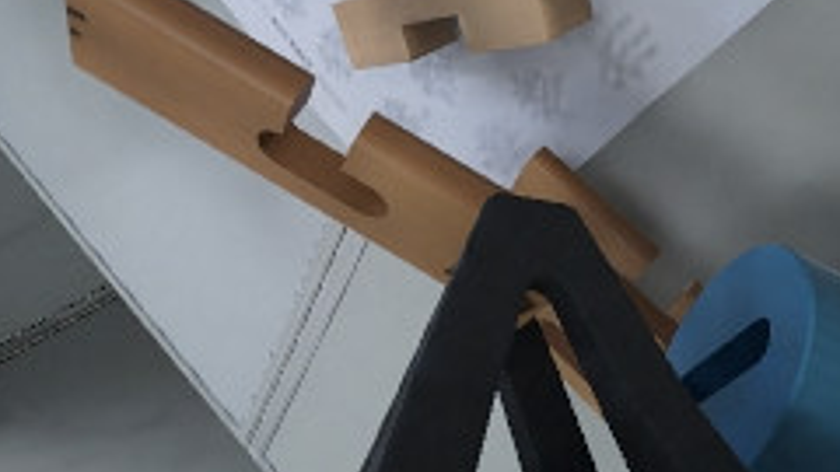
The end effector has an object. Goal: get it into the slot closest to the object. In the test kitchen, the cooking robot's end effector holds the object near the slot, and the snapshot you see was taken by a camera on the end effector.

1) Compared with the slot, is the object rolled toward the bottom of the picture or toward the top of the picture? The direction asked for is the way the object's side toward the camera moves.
Down

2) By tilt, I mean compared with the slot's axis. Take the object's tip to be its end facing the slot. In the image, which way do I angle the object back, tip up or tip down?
Tip up

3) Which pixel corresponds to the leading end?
(552, 286)

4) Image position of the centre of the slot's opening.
(718, 369)

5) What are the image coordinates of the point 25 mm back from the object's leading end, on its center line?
(426, 211)

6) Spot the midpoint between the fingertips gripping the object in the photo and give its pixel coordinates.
(505, 244)

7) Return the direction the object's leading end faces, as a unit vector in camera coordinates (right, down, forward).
[0.86, 0.51, 0.01]

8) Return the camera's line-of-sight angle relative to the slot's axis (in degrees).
65 degrees

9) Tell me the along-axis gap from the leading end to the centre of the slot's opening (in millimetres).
32 mm

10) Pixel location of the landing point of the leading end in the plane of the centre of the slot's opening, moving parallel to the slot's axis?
(717, 371)
